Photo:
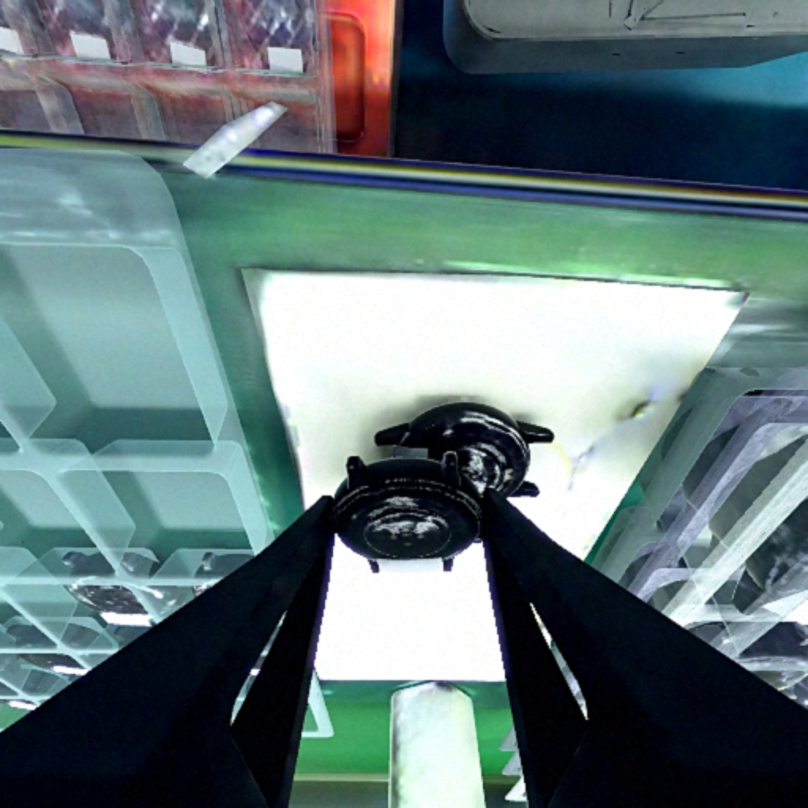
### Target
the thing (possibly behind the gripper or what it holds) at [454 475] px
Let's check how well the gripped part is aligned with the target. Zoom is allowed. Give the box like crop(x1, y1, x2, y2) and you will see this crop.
crop(210, 320, 580, 690)
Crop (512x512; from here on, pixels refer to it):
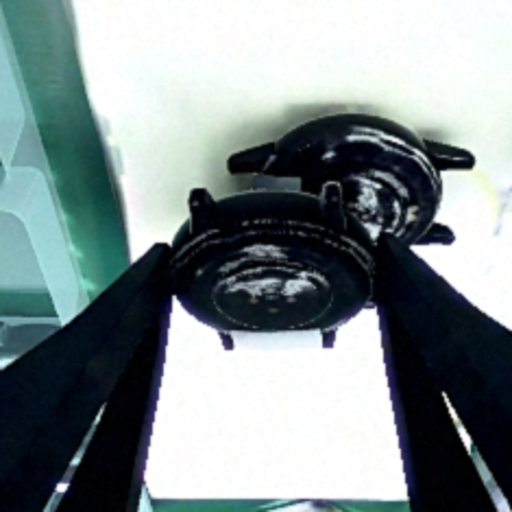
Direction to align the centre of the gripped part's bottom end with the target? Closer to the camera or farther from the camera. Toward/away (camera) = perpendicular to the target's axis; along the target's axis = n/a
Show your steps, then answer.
Leading end at (272, 251), target at (337, 215)
Gap along the axis ≈ 6.3 mm
Pushed straight on, it lands at (272, 229)
Its miss has a component of 10.4 px farther from the camera
Scale that way ≈ 3.04 px/mm
Offset = 10.4 / 3.04 = 3.4 mm
=> closer
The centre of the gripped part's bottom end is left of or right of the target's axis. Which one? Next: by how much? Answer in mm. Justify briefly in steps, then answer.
Leading end at (272, 251), target at (337, 215)
Gap along the axis ≈ 6.3 mm
Pushed straight on, it lands at (272, 229)
Its miss has a component of 65.8 px left
Scale that way ≈ 4.31 px/mm
Offset = 65.8 / 4.31 = 15.3 mm
=> left, 15.3 mm
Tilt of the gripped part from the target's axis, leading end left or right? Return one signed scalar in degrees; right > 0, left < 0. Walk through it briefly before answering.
Leading end at (272, 251)
10 mm back along its center line: (272, 291)
If it were straight, that would be at (273, 289)
The difference has a component of 1.0 px left
At about 4.78 px/mm, that's 1.0 / 4.78 = 0.2 mm
Its rear end leans asin(0.2 / 10) = 1° that way, so its leading end points right
=> 1
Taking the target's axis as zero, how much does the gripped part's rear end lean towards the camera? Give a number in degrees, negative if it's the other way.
-5
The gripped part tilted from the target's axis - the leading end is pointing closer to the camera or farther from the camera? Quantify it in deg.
closer, 5°
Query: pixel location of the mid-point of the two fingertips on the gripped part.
(273, 258)
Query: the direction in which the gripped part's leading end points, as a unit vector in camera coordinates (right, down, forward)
[0.01, -0.63, 0.77]
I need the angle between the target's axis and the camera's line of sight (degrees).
46°
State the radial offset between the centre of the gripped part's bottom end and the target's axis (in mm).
15.6 mm
